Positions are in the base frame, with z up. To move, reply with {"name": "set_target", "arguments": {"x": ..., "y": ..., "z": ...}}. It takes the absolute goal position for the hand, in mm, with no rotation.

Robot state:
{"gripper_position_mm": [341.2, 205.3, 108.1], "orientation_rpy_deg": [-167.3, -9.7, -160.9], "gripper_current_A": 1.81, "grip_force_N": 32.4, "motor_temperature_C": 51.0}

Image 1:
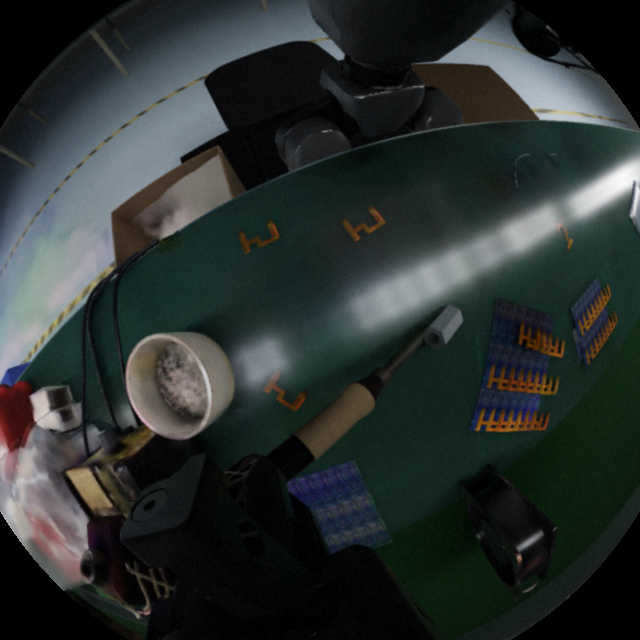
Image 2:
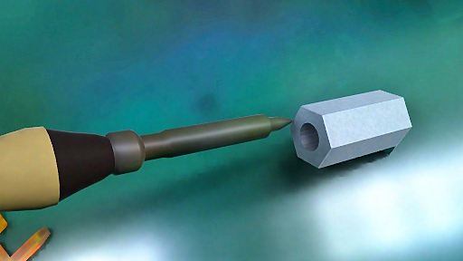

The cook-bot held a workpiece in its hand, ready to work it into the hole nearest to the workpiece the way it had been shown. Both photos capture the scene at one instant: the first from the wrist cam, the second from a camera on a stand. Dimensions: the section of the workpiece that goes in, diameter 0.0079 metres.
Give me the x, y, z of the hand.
[341.2, 205.3, 108.1]

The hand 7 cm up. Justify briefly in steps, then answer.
Now at [341.2, 205.3, 108.1]
Move by [0.0, 0.0, 70.0]
x: 341.2 + 0.0 = 341.2
y: 205.3 + 0.0 = 205.3
z: 108.1 + 70.0 = 178.1
Answer: {"name": "set_target", "arguments": {"x": 341.2, "y": 205.3, "z": 178.1}}
